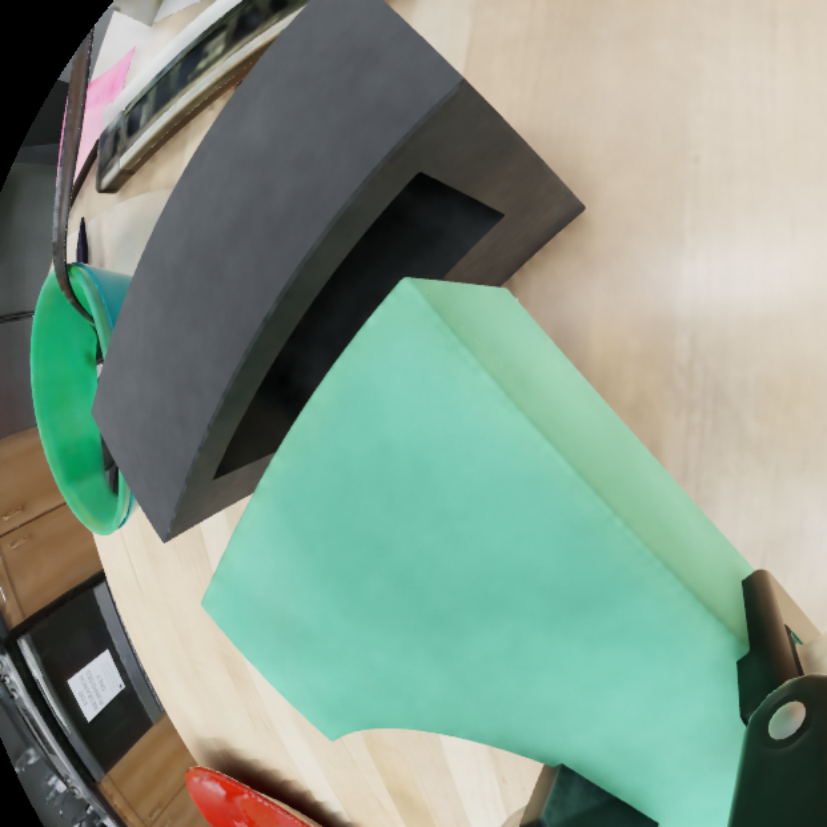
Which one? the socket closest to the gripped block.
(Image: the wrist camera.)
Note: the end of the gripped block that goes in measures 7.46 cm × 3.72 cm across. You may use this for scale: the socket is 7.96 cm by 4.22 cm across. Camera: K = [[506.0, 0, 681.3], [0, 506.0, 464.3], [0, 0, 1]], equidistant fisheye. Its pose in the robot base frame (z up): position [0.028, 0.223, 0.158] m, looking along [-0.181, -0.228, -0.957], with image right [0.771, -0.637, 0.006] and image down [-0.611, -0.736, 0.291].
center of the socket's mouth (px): (346, 338)
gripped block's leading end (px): (327, 445)
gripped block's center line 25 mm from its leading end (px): (423, 555)
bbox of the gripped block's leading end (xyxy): [197, 273, 506, 603]
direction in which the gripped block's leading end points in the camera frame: [-0.64, -0.73, -0.24]
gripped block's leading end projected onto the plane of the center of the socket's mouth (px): (265, 359)
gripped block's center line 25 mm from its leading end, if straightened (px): (422, 555)
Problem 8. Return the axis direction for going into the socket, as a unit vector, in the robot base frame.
[0.00, 1.00, 0.00]
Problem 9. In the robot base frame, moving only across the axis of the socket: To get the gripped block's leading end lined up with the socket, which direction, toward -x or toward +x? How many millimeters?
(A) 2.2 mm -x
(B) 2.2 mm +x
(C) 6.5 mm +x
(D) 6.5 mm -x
B
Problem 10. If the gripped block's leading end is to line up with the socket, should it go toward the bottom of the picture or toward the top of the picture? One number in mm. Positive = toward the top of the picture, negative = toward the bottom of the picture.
15.5
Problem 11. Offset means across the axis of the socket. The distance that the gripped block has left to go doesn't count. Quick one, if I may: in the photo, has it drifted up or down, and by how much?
Down, 15.5 mm
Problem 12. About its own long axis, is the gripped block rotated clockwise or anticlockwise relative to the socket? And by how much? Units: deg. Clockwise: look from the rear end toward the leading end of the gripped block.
1 degree clockwise
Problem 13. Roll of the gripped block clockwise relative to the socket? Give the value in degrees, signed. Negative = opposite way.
1
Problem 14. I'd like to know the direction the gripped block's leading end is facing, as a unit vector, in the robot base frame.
[0.00, 1.00, 0.01]
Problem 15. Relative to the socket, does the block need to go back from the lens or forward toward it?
Back from the lens, 18.7 mm.
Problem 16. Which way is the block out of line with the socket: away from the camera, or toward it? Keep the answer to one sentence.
It is out of line toward the camera.
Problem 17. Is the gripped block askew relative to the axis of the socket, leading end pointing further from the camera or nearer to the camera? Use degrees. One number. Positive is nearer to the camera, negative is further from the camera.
1
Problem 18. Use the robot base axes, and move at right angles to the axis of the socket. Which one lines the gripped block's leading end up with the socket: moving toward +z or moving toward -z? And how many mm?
24.2 mm -z
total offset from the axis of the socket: 24.3 mm
